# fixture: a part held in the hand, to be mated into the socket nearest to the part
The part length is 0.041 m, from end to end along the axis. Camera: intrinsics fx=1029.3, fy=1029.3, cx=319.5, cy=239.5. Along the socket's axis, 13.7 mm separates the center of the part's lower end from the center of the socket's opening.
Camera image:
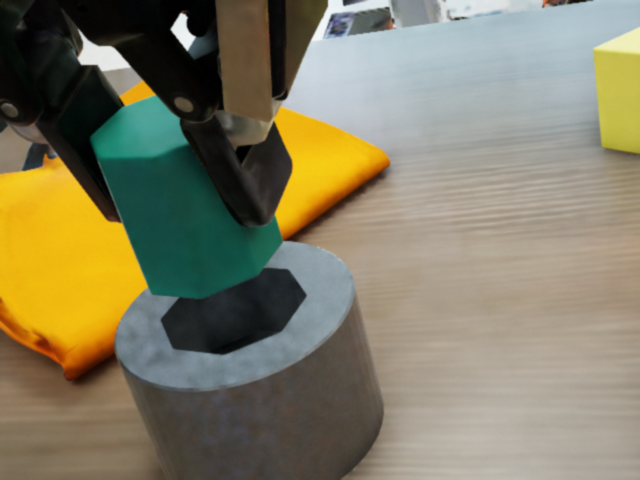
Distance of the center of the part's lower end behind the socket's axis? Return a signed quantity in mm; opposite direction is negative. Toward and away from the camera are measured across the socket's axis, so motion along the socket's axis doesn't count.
+6
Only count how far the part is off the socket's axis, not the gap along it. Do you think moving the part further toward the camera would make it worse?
No
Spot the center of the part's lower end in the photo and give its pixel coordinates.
(211, 256)
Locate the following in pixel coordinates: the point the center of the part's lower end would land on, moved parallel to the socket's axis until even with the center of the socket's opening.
(225, 298)
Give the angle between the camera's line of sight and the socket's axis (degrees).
57°
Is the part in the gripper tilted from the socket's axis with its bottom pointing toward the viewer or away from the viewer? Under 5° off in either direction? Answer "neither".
neither
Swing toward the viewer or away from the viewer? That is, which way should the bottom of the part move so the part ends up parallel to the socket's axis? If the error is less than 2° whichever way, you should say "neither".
neither
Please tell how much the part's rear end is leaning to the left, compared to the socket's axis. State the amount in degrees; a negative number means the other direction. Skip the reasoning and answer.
+1
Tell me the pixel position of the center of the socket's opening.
(232, 307)
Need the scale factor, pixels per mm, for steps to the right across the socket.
3.8
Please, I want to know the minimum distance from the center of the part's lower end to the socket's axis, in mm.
6 mm
